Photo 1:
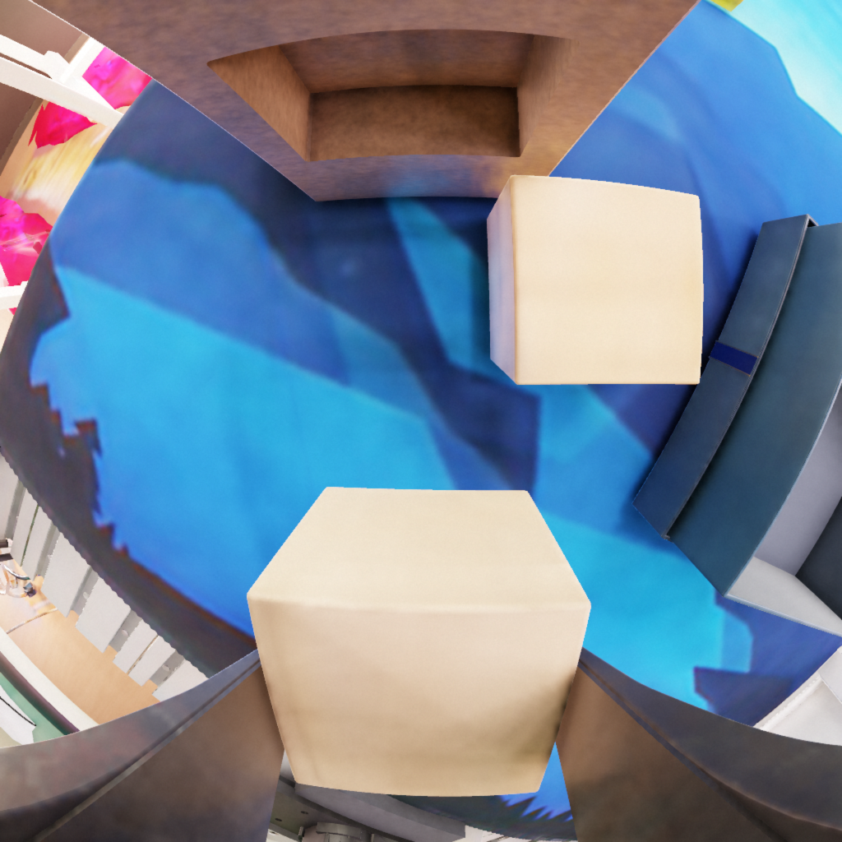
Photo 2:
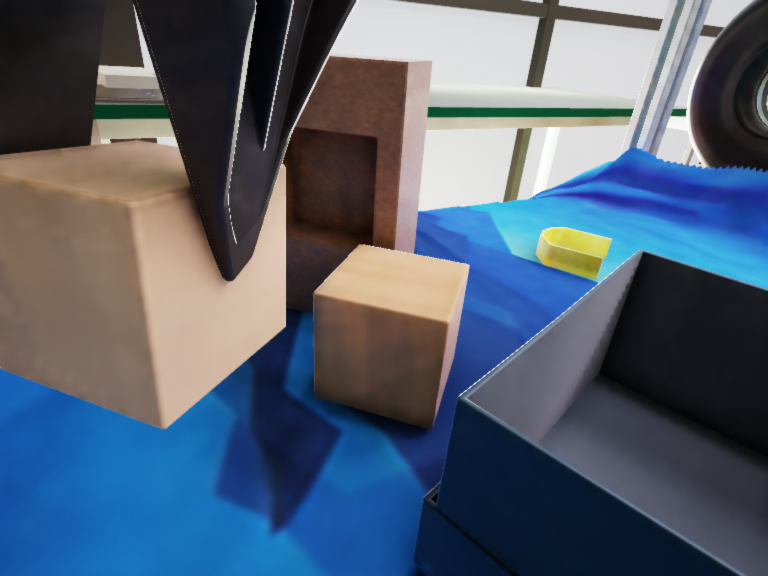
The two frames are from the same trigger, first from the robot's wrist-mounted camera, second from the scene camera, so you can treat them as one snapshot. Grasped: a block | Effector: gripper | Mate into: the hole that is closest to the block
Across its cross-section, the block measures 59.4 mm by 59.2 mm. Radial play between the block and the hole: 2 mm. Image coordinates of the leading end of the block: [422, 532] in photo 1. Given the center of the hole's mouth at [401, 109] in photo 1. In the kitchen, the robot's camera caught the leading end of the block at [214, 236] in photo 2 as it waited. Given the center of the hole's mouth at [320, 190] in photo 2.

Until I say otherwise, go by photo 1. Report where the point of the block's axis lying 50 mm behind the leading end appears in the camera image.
[420, 691]

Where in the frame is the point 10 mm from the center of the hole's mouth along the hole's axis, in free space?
[401, 147]

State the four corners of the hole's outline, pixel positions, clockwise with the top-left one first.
[204, 62], [582, 40], [519, 157], [306, 162]

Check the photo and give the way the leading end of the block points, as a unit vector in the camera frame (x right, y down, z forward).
[0.01, -0.98, -0.18]

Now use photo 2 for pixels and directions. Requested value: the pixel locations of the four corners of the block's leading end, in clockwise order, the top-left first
[137, 139], [286, 163], [287, 327], [158, 292]

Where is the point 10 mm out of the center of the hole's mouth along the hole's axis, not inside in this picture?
[312, 195]

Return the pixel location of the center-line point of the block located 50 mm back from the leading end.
[89, 287]

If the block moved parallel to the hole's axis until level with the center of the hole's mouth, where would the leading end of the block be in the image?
[329, 175]

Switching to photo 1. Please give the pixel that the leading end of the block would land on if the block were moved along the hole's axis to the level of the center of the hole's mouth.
[423, 91]

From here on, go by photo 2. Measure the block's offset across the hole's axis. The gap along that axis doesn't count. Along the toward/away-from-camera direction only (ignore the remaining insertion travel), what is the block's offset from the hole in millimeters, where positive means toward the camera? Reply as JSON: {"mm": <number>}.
{"mm": 9.1}

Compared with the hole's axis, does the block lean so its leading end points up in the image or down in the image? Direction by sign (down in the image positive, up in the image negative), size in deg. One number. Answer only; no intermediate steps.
4

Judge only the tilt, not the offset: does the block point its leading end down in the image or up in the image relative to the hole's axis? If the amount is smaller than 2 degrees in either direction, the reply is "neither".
down

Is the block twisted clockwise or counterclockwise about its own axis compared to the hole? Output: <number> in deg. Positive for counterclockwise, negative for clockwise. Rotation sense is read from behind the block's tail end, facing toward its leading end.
0

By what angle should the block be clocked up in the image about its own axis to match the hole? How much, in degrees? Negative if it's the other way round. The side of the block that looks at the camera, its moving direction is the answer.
0

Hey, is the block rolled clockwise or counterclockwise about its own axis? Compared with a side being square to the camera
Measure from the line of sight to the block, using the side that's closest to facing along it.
clockwise

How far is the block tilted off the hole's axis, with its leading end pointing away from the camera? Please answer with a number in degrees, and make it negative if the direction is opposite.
2

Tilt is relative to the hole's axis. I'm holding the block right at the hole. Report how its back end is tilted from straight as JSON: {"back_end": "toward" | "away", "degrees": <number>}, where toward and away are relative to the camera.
{"back_end": "toward", "degrees": 2}

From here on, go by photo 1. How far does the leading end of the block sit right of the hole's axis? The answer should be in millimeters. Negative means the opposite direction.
4.6

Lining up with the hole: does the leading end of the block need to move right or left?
left
